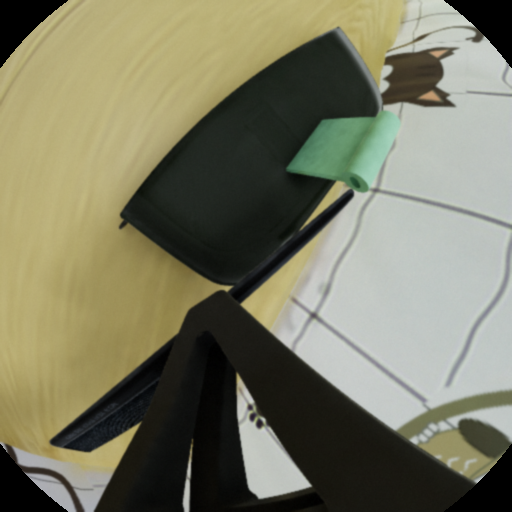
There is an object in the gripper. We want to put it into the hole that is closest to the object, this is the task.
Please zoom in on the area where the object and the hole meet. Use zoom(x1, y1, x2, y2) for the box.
zoom(280, 120, 410, 250)
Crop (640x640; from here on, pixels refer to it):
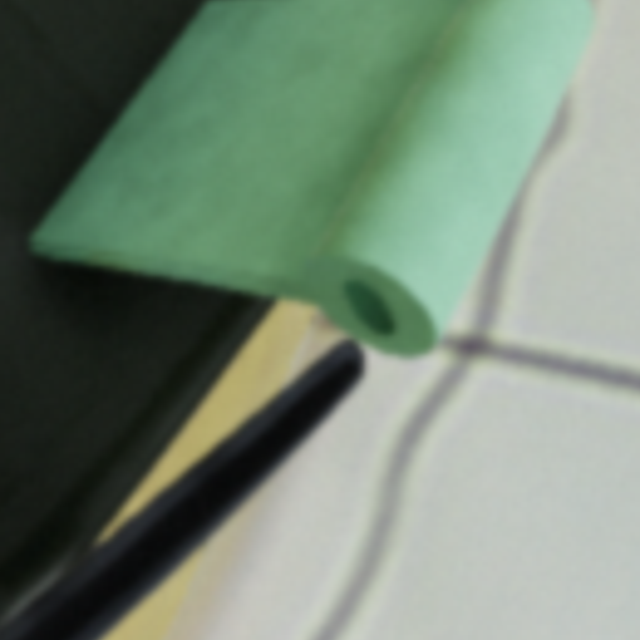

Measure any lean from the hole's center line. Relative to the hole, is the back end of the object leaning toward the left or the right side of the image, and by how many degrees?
Toward the left side, 13 degrees

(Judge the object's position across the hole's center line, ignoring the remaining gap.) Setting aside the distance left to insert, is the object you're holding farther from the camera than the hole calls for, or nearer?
Nearer

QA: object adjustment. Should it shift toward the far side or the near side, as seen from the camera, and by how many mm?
Far side, 4.8 mm

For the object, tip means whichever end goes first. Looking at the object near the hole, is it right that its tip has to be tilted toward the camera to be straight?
Yes
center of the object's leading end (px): (359, 353)
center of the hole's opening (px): (369, 308)
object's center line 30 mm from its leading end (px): (107, 579)
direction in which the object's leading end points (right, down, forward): [0.76, -0.64, 0.16]
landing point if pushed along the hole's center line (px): (395, 291)
